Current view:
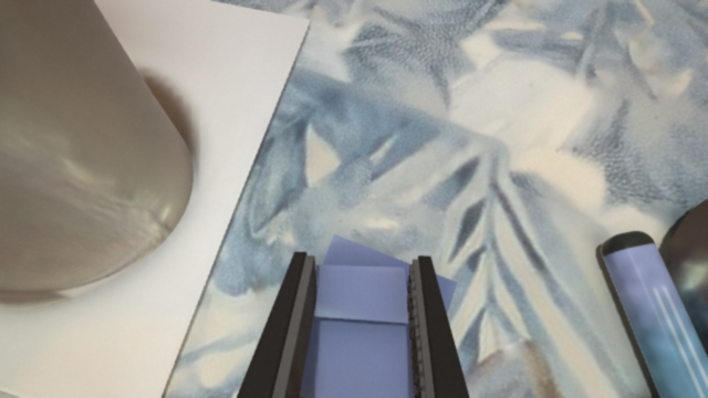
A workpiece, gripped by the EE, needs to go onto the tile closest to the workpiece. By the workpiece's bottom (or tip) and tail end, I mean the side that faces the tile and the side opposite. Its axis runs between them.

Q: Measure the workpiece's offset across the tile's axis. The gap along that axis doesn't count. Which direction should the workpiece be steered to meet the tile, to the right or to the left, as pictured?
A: It should be steered to the right.

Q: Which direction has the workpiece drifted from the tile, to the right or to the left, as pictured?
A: It has drifted to the left.

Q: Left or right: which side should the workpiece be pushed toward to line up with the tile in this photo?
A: right

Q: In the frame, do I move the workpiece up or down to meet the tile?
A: down
